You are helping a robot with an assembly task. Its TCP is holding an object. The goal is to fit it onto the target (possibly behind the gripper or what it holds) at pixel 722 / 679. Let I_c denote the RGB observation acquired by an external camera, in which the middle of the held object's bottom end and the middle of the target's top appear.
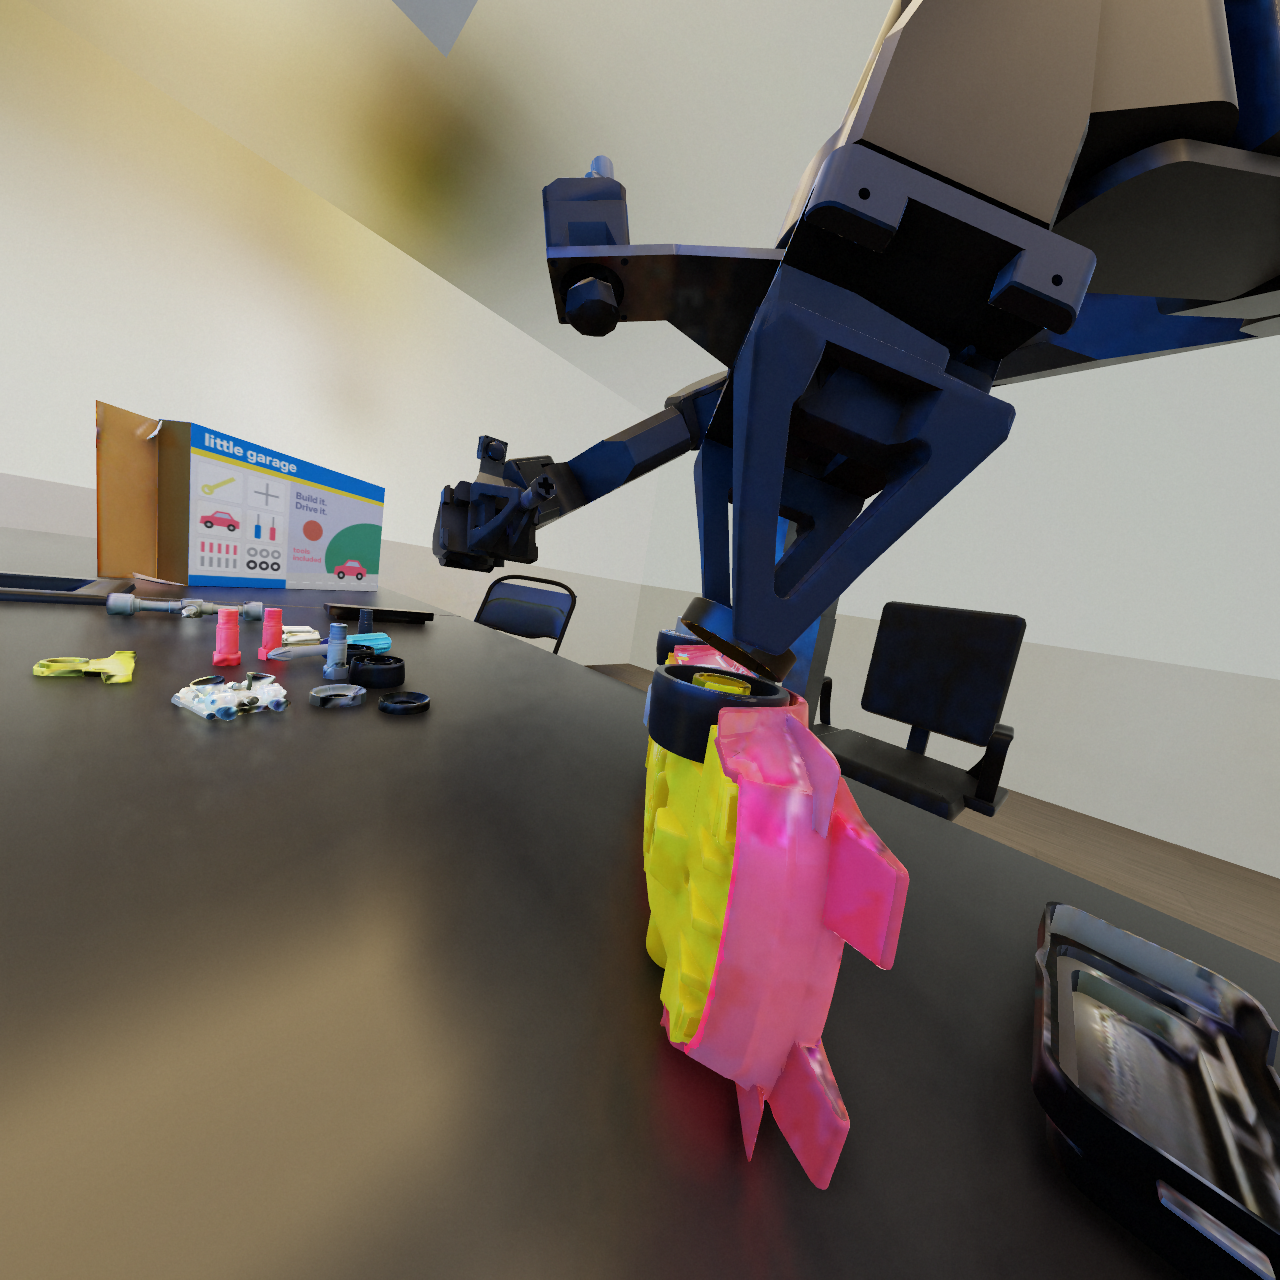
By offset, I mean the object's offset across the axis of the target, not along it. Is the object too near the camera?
Yes
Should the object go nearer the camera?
No
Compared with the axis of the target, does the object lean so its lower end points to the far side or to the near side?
Near side
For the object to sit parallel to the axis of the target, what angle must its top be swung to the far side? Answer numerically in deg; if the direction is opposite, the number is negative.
-14
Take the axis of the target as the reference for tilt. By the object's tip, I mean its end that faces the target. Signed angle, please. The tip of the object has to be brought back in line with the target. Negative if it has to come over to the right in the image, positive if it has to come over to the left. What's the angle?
-22°
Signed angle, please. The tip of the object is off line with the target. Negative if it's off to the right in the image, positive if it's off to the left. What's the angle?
22°
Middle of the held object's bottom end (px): (728, 651)
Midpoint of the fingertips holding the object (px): (736, 646)
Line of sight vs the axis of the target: 79 deg
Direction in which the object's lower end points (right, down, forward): [-0.55, 0.84, -0.02]
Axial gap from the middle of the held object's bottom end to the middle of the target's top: 11.1 mm
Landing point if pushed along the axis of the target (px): (722, 683)
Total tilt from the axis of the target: 26 deg
